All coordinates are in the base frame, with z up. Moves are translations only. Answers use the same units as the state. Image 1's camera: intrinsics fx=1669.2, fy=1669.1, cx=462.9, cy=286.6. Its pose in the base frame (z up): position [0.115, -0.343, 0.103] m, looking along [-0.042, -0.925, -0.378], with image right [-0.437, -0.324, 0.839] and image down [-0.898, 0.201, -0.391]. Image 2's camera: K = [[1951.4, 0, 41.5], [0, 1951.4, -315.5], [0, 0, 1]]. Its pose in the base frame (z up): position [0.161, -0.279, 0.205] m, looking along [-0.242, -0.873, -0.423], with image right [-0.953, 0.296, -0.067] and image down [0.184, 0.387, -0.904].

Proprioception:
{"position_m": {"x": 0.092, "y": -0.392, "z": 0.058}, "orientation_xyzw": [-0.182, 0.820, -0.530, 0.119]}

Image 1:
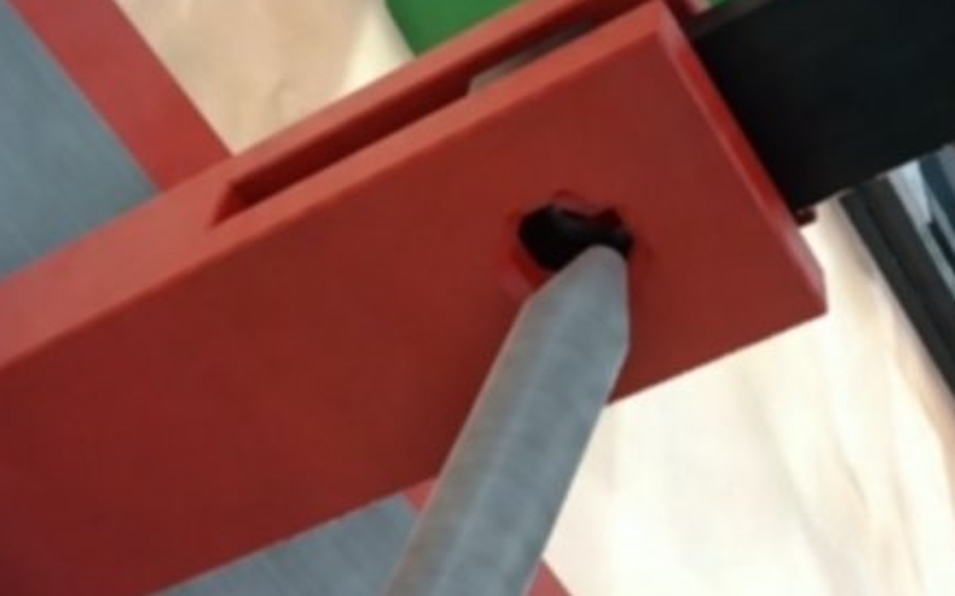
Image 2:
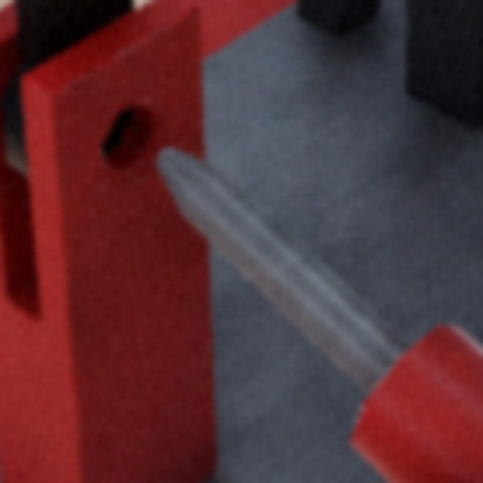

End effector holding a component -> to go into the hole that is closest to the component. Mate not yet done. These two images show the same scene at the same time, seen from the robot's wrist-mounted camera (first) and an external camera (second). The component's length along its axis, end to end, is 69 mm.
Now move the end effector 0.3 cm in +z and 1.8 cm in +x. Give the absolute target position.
{"x": 0.110, "y": -0.392, "z": 0.061}

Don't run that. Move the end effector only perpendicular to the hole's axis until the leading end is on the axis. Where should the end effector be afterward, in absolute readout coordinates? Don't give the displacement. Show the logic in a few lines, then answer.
Now at {"x": 0.092, "y": -0.392, "z": 0.058}
Move by {"x": -0.003, "y": -0.001, "z": -0.005}
x: 0.092 - 0.003 = 0.089
y: -0.392 - 0.001 = -0.393
z: 0.058 - 0.005 = 0.053
Final answer: {"x": 0.089, "y": -0.393, "z": 0.053}
